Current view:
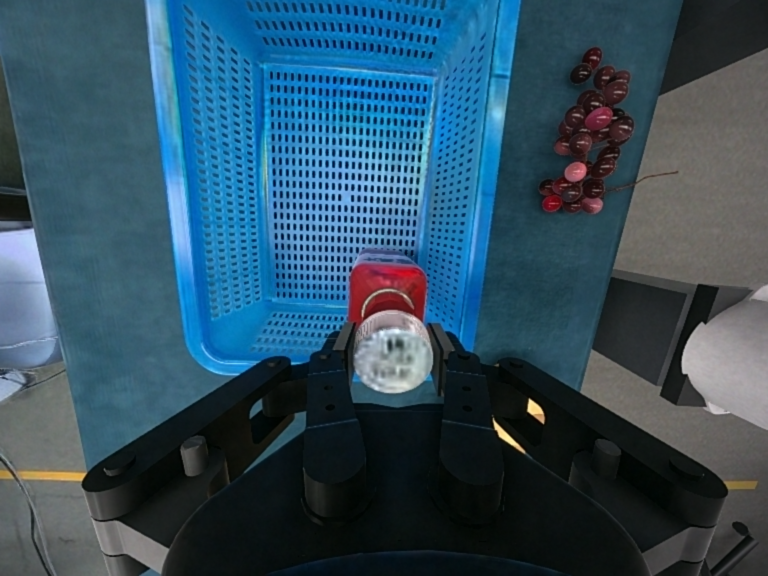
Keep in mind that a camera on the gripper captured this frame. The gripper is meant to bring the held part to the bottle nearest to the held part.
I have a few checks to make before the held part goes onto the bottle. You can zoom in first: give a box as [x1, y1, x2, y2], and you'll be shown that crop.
[330, 270, 470, 410]
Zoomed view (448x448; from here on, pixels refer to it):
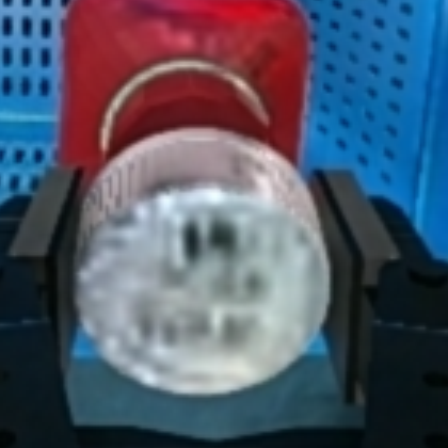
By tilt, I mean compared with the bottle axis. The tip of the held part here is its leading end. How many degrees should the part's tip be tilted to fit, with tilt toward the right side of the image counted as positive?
-4°
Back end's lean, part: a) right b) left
b
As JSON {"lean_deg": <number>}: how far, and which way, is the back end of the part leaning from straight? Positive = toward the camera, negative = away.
{"lean_deg": -9}
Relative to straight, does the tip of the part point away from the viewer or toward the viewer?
toward
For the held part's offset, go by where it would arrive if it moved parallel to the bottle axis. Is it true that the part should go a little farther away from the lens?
No
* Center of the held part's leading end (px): (198, 235)
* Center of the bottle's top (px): (192, 175)
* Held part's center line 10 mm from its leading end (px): (200, 271)
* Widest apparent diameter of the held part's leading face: 238 px
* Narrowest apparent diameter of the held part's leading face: 202 px
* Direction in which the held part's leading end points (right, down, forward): [0.00, -0.38, 0.93]
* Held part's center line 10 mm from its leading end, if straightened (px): (202, 262)
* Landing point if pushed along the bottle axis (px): (191, 193)
